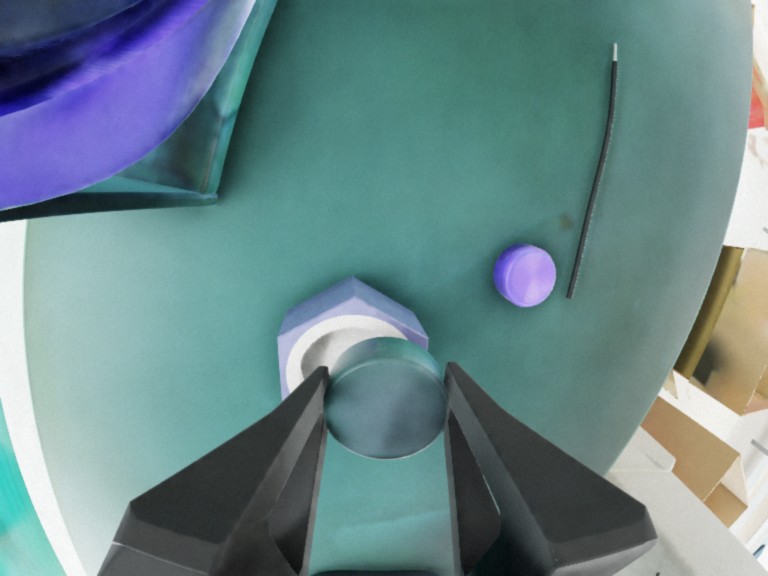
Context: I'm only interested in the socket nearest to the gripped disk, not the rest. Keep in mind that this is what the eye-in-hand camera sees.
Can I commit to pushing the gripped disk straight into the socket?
No. Tilt the gripped disk's back end 7.1 degrees to the right, pivoting on its leading end. Move the gripped disk 10.6 mm to the left and 0.6 mm further from the camera. Then guide it straight in.
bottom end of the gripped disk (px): (385, 388)
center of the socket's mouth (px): (353, 377)
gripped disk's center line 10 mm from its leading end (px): (385, 405)
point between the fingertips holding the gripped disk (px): (386, 379)
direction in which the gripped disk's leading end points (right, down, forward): [0.00, -0.28, 0.96]
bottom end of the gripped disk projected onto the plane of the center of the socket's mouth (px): (381, 371)
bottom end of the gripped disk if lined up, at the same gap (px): (354, 394)
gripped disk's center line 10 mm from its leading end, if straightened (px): (389, 405)
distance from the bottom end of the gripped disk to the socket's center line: 10.6 mm
